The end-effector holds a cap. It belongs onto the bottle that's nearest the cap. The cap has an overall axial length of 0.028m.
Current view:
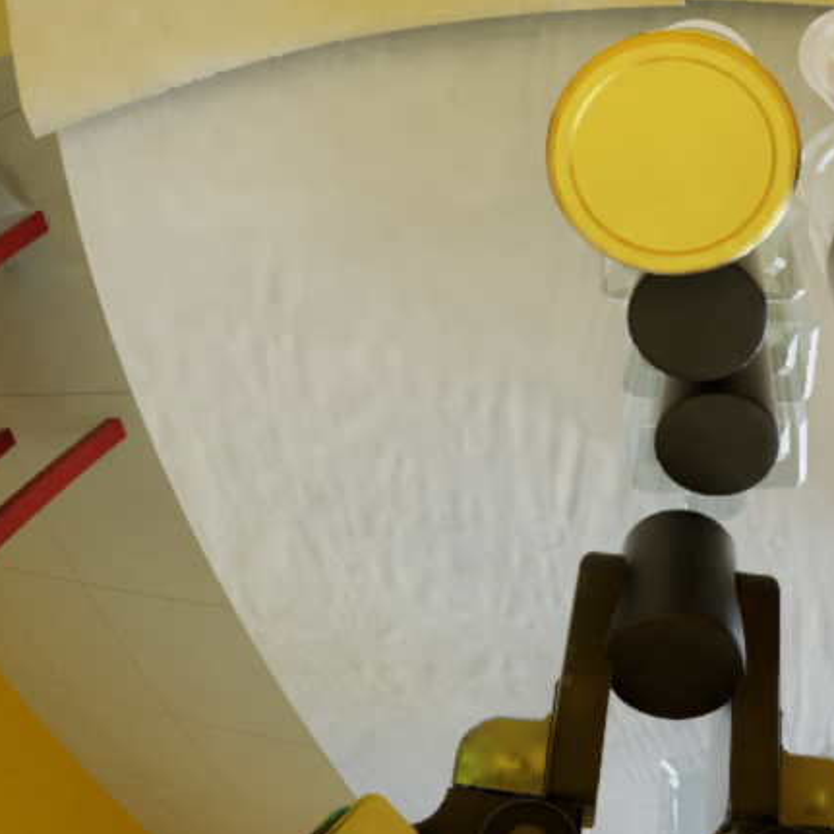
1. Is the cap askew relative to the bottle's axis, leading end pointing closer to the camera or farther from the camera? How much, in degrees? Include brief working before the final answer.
Leading end at (679, 560)
20 mm back along its center line: (675, 637)
If it were straight, that would be at (673, 654)
The difference has a component of 15.7 px closer to the camera
At about 4.43 px/mm, that's 15.7 / 4.43 = 3.5 mm
Its tail end leans asin(3.5 / 20) = 10° that way, so its leading end points farther from the camera
Answer: Farther, 10°
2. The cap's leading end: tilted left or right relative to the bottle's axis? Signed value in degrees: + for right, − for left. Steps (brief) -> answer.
Leading end at (679, 560)
20 mm back along its center line: (675, 637)
If it were straight, that would be at (673, 654)
The difference has a component of 2.1 px right
At about 7.01 px/mm, that's 2.1 / 7.01 = 0.3 mm
Its tail end leans asin(0.3 / 20) = 1° that way, so its leading end points left
Answer: -1
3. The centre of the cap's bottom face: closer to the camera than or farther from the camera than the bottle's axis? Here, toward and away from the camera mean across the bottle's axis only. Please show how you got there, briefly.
Leading end at (679, 560), bottle at (715, 495)
Gap along the axis ≈ 18.4 mm
Pushed straight on, it lands at (683, 491)
Its miss has a component of 3.4 px closer to the camera
Scale that way ≈ 4.27 px/mm
Offset = 3.4 / 4.27 = 0.8 mm
Answer: Closer
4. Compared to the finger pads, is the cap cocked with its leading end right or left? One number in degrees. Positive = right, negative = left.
0
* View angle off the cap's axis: 33°
